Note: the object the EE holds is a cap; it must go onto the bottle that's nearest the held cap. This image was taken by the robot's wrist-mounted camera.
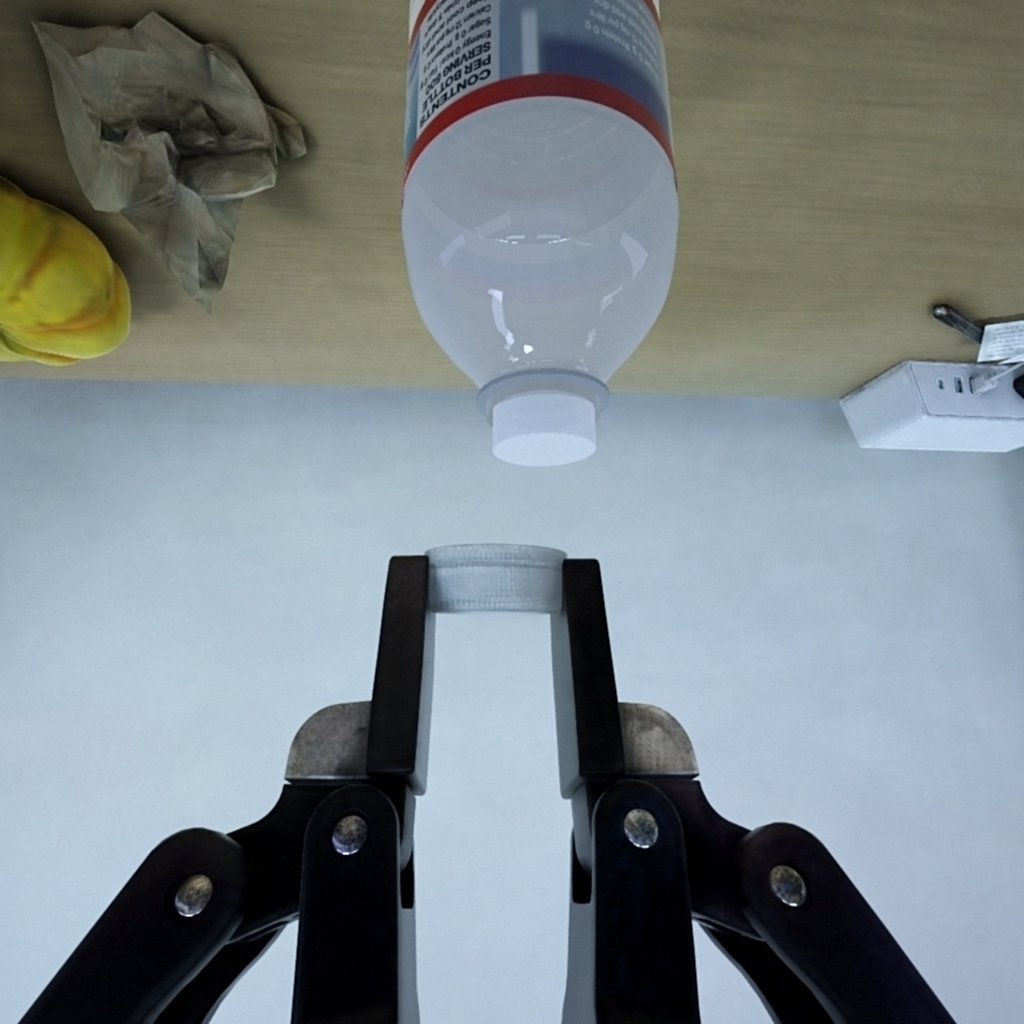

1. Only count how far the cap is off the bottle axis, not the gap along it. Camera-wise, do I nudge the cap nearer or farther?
farther
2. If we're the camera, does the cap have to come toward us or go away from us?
away from us
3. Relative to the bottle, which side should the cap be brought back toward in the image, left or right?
Right
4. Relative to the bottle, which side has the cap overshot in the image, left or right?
Left
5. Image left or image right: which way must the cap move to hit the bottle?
Image right
